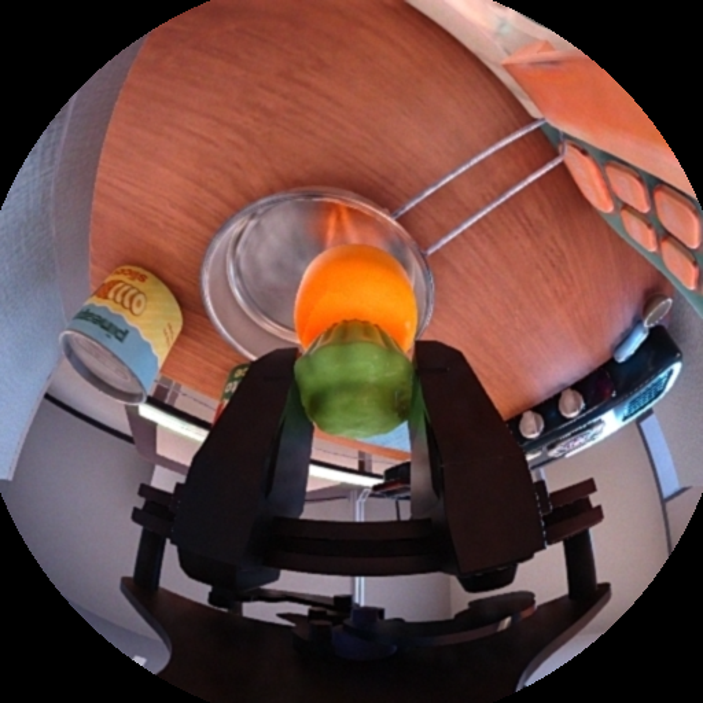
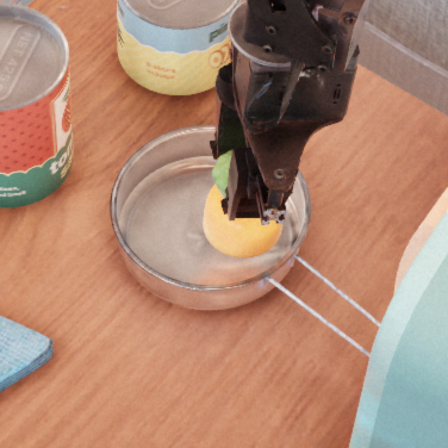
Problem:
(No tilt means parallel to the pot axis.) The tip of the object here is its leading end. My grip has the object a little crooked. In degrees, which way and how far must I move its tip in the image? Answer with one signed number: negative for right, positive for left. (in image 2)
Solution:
-2°
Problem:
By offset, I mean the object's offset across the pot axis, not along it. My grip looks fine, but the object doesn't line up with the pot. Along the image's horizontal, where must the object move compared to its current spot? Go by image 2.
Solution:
To the left of it.
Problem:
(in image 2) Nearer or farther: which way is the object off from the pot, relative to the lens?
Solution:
Nearer
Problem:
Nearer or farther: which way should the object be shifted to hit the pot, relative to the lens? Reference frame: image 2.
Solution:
Farther
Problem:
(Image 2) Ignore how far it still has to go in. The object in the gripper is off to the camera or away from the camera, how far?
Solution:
To the camera, 16.0 mm.
